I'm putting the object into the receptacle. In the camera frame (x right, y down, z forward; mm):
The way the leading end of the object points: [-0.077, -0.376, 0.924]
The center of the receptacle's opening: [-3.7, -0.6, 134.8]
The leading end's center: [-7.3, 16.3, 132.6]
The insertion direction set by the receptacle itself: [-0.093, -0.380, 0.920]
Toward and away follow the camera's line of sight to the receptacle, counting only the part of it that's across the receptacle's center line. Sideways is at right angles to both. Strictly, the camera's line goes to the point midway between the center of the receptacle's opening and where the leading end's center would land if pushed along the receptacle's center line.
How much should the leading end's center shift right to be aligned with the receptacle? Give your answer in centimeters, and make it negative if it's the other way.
0.58

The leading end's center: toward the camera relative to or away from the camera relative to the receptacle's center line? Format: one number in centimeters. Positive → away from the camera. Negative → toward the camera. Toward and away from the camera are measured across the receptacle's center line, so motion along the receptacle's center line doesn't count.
1.42

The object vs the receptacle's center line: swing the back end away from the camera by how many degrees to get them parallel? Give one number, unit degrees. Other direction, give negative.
0.4

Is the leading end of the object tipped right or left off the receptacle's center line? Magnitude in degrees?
Right, 0.9°
